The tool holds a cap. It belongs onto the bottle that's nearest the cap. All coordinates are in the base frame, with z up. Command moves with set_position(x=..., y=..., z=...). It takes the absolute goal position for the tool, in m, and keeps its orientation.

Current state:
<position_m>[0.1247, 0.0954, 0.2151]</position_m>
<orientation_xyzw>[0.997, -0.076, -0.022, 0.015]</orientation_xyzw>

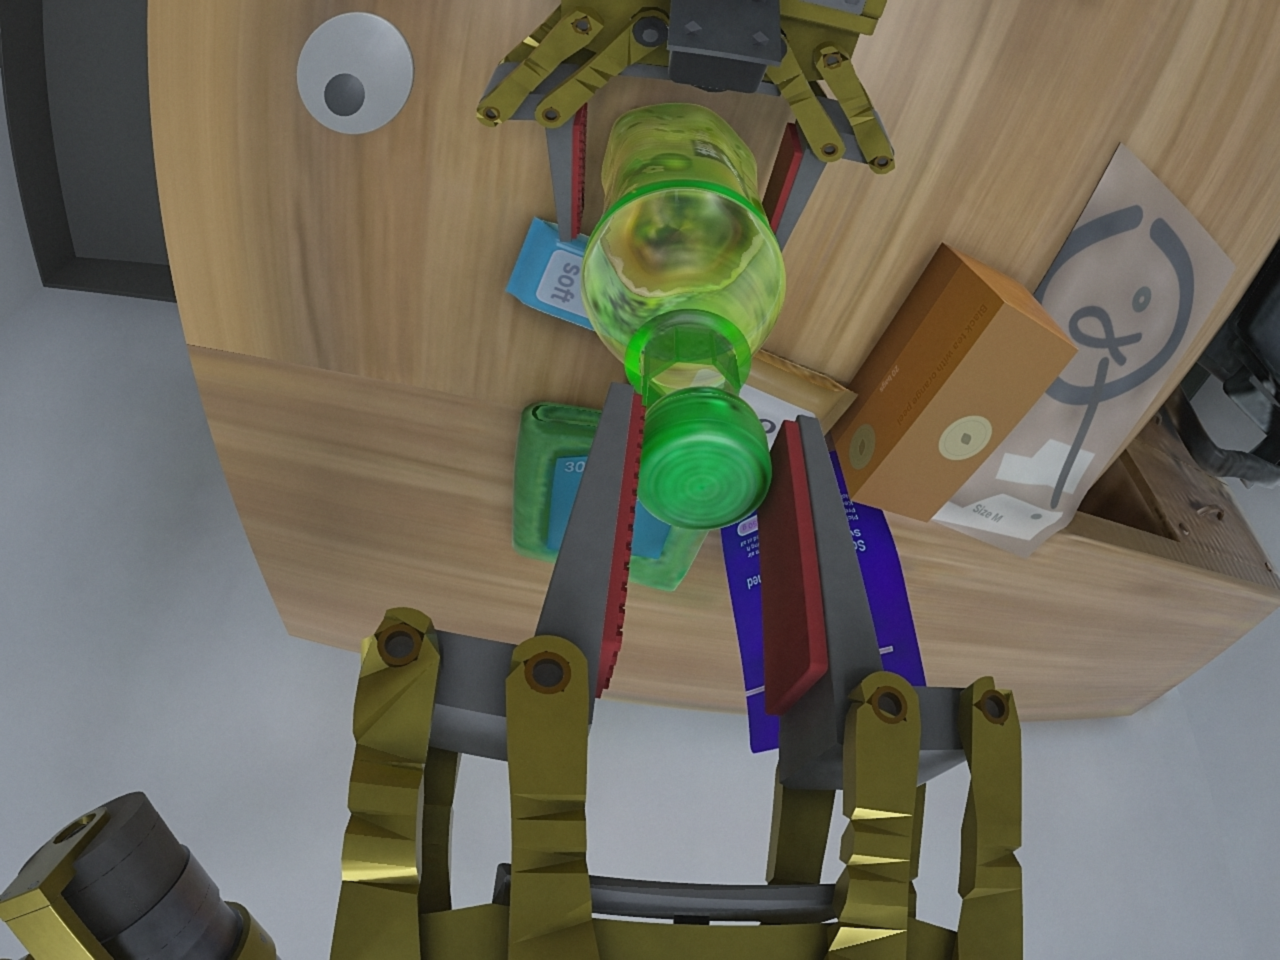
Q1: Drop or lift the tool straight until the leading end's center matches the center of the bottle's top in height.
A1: set_position(x=0.1247, y=0.0954, z=0.2053)
